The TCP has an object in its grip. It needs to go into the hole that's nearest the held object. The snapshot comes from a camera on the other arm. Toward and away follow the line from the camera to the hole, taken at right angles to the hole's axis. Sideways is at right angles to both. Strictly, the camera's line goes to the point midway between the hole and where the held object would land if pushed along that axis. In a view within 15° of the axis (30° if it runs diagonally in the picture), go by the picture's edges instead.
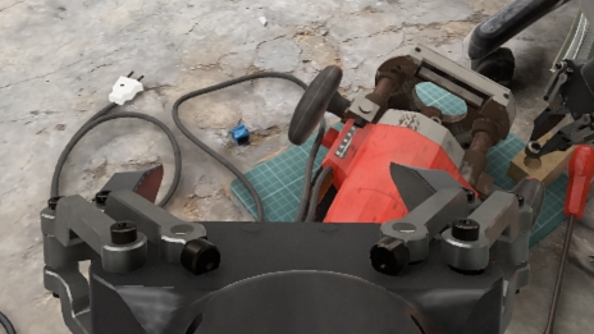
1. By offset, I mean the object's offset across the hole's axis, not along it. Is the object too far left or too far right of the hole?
left

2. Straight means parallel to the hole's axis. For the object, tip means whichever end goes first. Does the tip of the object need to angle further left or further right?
Further right
